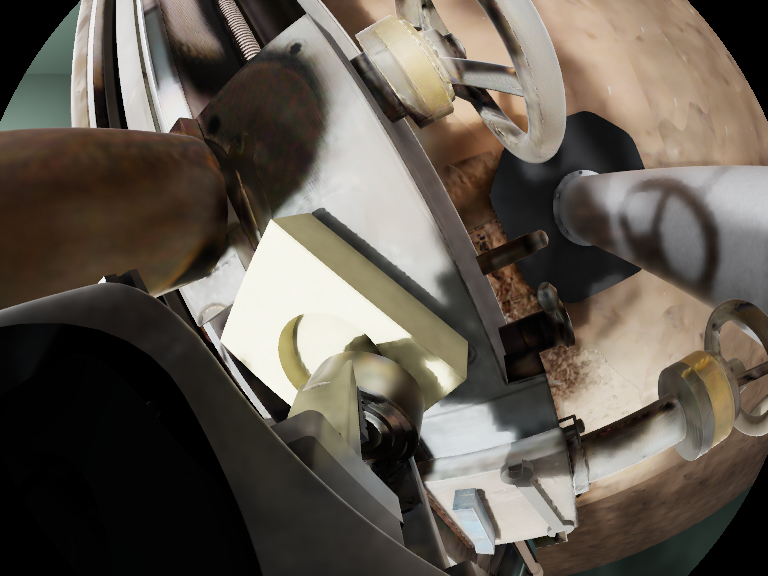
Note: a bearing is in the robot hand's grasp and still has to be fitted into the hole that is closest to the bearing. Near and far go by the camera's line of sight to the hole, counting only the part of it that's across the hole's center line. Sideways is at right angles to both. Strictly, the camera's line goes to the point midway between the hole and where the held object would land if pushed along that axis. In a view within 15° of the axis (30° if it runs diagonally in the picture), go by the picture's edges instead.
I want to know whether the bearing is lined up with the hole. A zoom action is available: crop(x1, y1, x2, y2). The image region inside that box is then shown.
crop(150, 206, 520, 576)
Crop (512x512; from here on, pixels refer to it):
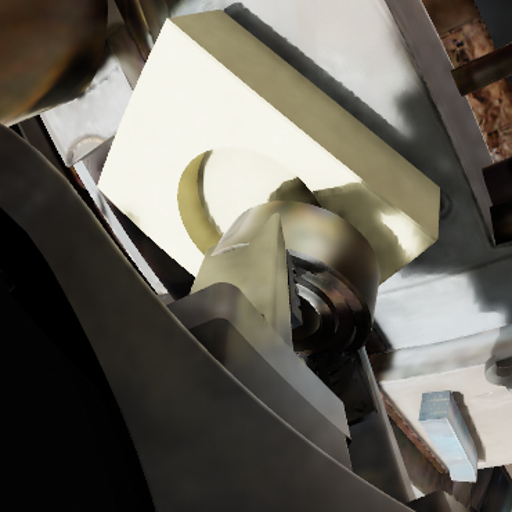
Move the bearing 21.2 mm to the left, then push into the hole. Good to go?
No. Swing the bearing's back end 3° to the left, pivoting on its leading end. Then make that move, and guide it straight in.
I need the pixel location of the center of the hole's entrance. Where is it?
(247, 224)
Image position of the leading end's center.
(300, 266)
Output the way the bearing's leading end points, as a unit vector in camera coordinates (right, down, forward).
[0.21, -0.33, 0.92]
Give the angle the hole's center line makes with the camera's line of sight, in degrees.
44
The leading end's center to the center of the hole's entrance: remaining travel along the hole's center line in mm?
3.1 mm
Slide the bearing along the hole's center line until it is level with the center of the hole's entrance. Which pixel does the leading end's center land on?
(303, 260)
